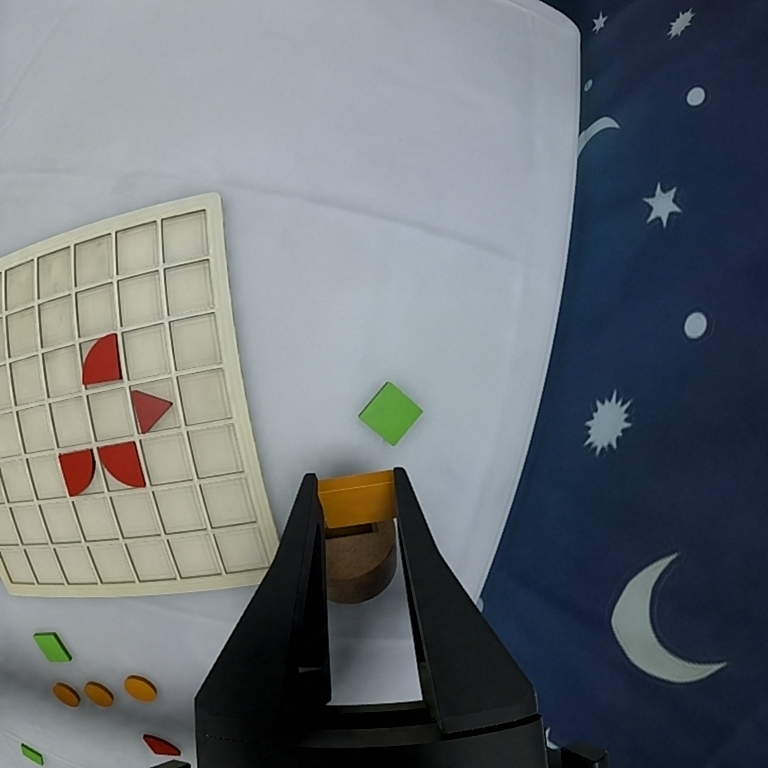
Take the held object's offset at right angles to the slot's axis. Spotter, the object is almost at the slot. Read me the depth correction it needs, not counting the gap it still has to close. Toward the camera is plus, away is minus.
-12.6 mm

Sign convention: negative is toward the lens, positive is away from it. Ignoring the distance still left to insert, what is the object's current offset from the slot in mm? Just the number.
-12.6

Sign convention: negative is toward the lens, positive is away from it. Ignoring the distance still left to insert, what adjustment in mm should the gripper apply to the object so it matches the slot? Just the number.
12.6

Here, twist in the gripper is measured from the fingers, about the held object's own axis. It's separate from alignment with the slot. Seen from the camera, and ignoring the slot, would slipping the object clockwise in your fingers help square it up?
Yes

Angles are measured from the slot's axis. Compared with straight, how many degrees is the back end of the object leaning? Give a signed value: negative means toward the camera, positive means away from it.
-5.6°

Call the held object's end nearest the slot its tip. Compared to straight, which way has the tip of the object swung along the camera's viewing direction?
Away from the camera

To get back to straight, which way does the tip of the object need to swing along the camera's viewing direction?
Toward the camera

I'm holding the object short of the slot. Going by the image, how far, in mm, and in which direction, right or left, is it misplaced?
8.9 mm, right
